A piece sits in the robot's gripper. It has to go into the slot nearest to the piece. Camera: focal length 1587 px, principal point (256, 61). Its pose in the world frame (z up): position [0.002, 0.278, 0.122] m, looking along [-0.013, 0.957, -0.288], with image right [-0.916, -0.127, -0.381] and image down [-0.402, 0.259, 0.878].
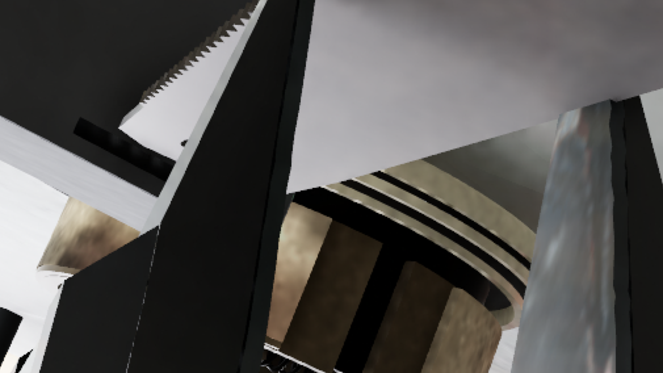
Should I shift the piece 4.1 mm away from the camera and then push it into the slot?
Not yet. That move goes the wrong way. Swing the piece's back end 4.0 degrees down in the image and 12.3 degrees away from the camera, pivoting on its leading end. Shift the piece 4.1 mm towards the camera. Then slide it straight in.
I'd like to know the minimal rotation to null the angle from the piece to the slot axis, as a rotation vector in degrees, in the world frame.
[3, -1, -13]
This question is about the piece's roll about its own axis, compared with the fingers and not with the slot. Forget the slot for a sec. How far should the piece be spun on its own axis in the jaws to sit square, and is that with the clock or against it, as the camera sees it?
6.9 degrees against the clock
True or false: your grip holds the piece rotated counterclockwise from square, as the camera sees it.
False
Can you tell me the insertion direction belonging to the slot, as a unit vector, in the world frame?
[0.34, 0.94, 0.00]
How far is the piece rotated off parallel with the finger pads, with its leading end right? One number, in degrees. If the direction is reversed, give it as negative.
+0.1
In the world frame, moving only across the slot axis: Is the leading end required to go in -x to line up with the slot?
no
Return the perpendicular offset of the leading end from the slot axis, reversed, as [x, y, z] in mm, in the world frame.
[3.4, -1.2, 2.0]
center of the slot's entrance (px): (150, 164)
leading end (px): (190, 161)
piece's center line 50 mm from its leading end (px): (274, 119)
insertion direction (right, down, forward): [-0.43, 0.10, 0.89]
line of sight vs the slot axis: 22.2 degrees
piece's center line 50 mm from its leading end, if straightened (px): (366, 139)
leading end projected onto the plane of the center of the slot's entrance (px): (177, 162)
